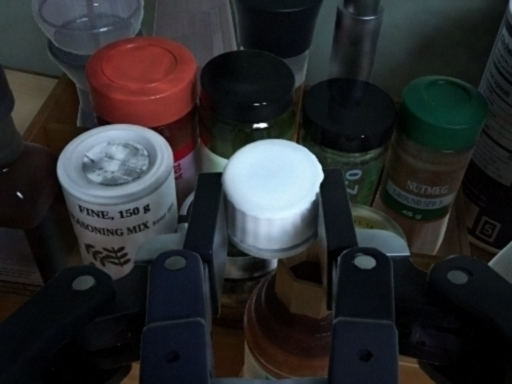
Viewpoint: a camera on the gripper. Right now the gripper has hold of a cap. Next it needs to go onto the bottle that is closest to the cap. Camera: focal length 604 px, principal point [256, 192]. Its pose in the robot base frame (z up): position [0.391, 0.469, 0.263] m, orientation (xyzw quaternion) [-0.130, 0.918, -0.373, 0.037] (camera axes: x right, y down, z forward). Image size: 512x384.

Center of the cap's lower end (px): [273, 215]
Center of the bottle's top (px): [316, 256]
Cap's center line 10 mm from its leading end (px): [272, 195]
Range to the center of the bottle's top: 19.1 cm
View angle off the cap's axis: 36°
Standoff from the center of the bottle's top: 16.5 mm
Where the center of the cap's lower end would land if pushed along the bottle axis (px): [270, 250]
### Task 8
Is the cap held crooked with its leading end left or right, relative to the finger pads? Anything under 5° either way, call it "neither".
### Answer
neither
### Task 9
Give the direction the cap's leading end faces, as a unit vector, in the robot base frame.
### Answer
[-0.04, -0.12, -0.99]
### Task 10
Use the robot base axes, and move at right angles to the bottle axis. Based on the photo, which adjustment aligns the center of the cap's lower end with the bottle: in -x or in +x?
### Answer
-x
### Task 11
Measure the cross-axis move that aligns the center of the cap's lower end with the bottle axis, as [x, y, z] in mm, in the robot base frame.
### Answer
[-14.3, -2.2, 0.0]
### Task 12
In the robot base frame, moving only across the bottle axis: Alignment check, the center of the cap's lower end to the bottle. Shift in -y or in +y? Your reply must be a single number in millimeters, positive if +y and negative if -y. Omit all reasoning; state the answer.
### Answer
-2.2
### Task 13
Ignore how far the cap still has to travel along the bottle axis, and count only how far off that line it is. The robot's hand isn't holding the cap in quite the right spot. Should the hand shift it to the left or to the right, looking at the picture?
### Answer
It should shift it to the right.
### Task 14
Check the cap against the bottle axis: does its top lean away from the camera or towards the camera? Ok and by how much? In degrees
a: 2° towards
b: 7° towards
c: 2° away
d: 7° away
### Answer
b
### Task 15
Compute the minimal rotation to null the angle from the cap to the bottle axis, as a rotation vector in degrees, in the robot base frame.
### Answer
[7, -2, 0]
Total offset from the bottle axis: 14.5 mm
